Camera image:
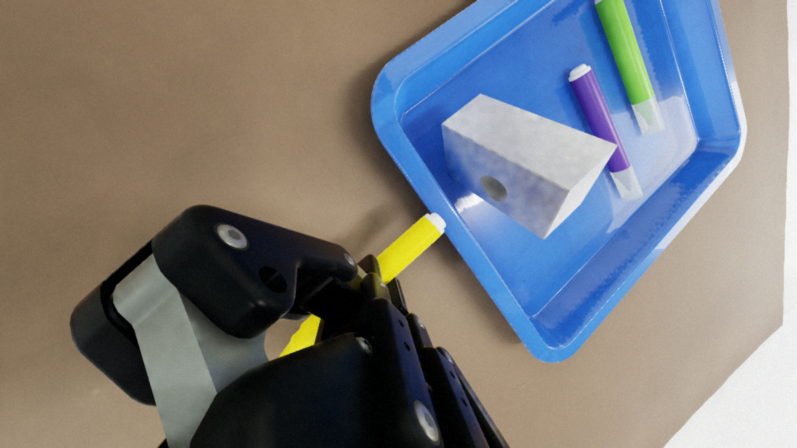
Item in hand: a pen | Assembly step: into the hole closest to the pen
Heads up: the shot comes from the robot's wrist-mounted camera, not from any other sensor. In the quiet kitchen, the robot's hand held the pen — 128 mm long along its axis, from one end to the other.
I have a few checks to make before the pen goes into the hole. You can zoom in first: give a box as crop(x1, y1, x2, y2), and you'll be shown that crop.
crop(340, 120, 540, 320)
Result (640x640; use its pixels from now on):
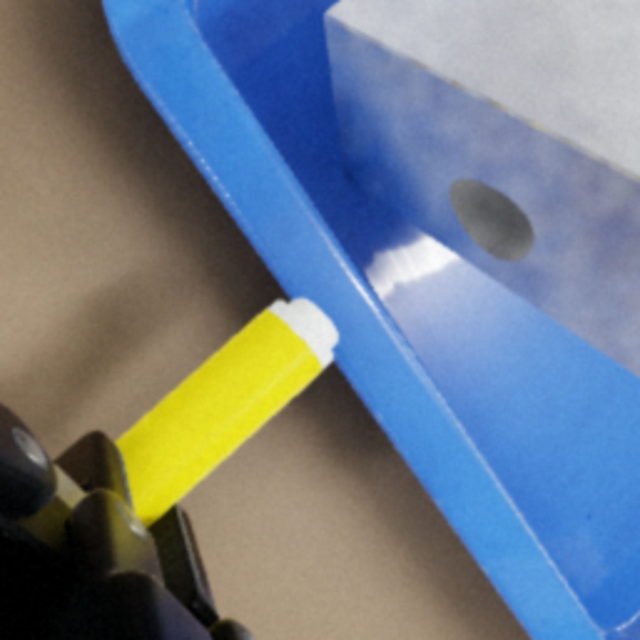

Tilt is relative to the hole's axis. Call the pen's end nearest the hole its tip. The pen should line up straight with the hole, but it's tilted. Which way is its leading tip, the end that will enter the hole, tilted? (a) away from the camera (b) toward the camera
b

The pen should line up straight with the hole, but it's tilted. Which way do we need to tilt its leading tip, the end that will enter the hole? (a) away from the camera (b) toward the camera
a

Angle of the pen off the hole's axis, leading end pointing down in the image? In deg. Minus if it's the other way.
-1
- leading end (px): [322, 317]
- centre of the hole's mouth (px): [490, 220]
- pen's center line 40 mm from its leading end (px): [158, 463]
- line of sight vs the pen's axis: 79 degrees
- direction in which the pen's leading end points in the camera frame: [0.75, -0.66, 0.05]
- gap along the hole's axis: 37.7 mm
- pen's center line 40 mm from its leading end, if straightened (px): [155, 460]
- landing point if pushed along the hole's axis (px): [466, 193]
